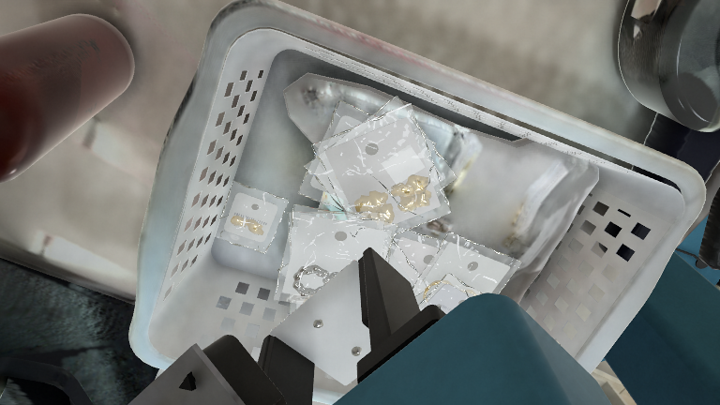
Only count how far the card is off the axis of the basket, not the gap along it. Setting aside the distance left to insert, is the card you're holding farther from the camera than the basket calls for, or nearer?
Nearer

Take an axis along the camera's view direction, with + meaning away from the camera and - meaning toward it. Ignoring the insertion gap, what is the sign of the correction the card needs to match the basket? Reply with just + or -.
+

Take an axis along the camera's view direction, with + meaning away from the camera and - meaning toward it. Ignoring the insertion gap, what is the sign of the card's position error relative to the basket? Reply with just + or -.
-

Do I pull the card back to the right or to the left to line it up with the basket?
right
